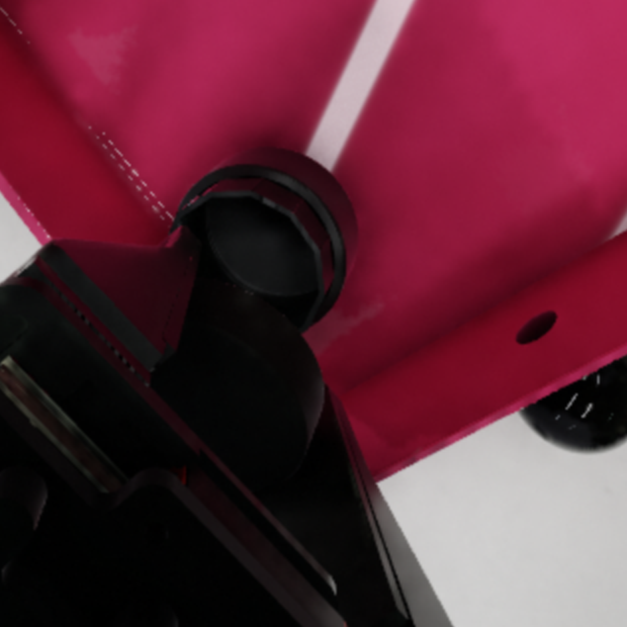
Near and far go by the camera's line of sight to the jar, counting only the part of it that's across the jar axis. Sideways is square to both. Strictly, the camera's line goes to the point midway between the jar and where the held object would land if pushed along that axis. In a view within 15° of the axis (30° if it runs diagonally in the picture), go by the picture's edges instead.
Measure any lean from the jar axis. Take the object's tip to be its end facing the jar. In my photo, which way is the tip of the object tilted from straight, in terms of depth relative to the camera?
Toward the camera
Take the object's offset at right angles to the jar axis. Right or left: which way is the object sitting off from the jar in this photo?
right
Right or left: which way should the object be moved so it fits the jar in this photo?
left
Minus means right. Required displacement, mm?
8.7 mm
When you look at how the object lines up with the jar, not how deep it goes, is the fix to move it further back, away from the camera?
No
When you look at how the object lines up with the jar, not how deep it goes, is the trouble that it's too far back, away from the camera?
Yes
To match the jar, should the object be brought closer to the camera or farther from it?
Closer
